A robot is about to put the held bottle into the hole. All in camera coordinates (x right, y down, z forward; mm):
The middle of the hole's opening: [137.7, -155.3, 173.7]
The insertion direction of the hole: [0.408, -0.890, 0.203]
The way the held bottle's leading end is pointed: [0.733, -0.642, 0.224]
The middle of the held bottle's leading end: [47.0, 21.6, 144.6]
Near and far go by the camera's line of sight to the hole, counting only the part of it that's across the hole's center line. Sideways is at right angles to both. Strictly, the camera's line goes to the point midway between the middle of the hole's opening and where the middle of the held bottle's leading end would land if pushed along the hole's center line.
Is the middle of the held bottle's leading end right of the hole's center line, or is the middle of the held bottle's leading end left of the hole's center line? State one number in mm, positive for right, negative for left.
-13
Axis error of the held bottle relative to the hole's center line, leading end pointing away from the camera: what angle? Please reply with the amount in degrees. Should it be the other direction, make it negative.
+12
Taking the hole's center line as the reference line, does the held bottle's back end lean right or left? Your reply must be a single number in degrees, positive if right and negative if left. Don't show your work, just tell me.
-21
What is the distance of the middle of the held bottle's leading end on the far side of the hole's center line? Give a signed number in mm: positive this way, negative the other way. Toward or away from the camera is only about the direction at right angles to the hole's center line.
+7
